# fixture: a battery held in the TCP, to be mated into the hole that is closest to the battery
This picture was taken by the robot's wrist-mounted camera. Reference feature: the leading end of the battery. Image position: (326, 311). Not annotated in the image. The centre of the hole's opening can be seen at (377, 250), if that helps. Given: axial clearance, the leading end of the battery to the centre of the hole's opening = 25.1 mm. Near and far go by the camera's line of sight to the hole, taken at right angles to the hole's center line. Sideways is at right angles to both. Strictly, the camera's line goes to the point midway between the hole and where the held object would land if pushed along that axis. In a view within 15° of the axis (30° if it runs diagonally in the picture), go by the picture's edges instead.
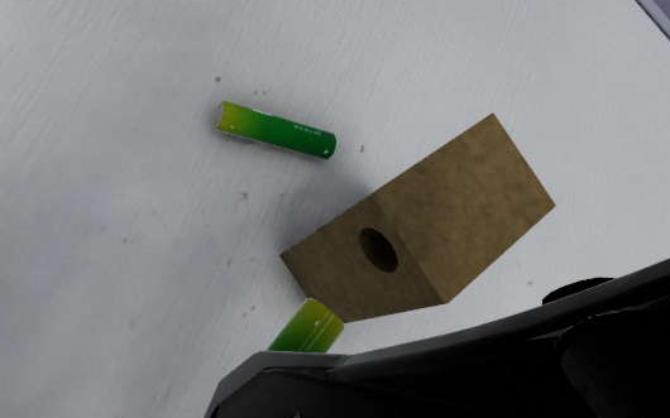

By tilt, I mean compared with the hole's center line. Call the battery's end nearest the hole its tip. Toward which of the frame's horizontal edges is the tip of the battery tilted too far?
Toward the top edge
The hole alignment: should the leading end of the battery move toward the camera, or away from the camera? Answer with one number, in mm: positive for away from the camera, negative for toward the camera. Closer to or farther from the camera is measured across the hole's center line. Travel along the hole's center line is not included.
9.4
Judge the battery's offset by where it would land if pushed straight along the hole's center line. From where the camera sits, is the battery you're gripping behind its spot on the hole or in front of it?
In front
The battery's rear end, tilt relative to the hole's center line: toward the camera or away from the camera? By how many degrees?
11.2° away
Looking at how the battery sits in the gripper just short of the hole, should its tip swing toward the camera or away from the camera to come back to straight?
Its tip should swing 11.2° away from the camera.
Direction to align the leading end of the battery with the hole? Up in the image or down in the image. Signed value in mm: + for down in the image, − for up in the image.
-4.1
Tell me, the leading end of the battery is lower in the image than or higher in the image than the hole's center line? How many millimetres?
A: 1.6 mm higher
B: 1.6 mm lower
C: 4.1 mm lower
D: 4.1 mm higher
C
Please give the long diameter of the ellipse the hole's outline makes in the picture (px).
53
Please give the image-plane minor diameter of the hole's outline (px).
27
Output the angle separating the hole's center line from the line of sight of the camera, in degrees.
58.9
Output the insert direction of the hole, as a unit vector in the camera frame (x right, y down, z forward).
[0.74, -0.49, 0.45]
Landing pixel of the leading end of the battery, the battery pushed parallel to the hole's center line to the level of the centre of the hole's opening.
(404, 251)
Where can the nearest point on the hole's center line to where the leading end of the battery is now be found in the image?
(303, 306)
